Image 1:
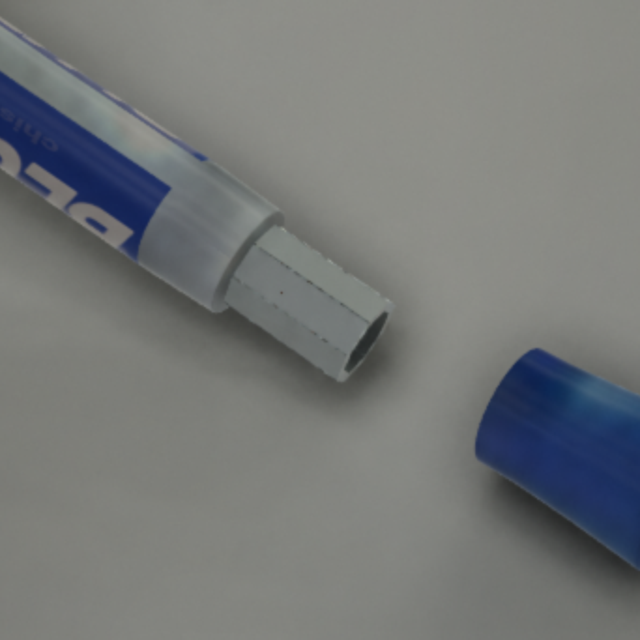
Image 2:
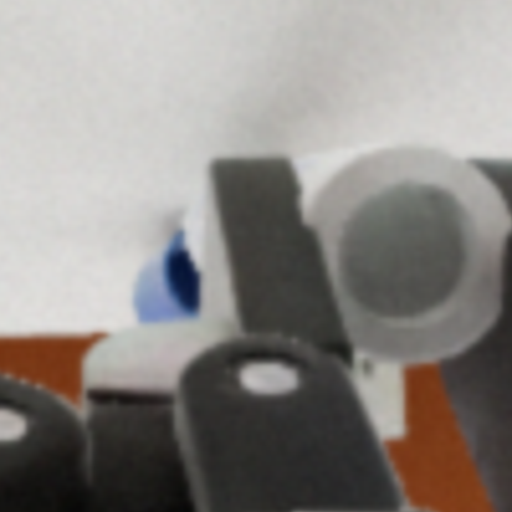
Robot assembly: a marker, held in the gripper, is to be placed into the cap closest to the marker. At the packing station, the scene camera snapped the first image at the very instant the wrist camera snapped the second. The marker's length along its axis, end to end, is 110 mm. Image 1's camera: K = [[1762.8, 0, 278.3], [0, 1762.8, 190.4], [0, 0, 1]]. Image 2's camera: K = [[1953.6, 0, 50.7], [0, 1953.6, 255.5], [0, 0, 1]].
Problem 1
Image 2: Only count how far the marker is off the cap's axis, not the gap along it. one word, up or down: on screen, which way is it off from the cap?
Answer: up

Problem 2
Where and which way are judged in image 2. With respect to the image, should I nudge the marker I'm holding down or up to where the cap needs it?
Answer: down

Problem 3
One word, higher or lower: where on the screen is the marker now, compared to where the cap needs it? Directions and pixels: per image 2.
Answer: higher

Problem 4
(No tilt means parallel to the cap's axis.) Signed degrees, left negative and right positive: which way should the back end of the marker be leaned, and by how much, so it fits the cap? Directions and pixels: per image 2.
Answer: +2.0°

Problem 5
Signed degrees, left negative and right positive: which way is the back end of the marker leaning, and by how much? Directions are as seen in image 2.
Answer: -2.0°

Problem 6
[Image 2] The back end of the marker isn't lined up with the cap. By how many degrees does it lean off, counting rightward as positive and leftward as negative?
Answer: -2.0°

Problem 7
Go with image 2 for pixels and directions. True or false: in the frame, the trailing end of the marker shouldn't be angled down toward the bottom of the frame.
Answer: True

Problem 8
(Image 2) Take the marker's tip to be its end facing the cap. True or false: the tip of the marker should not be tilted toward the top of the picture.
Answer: True

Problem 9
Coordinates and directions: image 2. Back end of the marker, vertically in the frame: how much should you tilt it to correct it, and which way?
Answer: 13.8°, up

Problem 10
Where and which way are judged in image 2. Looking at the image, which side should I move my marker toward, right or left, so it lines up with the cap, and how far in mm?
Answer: Right, 1.5 mm

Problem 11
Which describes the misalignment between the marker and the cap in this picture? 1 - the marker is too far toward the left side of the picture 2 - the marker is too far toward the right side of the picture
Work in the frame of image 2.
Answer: 1
